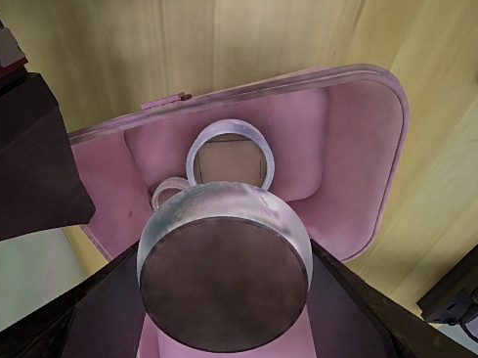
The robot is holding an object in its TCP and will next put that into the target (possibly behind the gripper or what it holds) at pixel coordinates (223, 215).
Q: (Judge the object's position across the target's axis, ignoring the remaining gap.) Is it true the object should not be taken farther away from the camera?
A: No

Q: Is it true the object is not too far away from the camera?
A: Yes

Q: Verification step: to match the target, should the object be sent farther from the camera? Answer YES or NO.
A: YES

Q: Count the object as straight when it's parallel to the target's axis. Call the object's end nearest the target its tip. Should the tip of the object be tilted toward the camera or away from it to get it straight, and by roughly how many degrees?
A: Toward the camera, 14.1°

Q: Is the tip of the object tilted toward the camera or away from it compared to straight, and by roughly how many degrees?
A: Away from the camera, 14.1°

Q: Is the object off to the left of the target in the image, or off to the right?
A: It's off to the right.

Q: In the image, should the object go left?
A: Yes

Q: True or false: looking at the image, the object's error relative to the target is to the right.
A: True
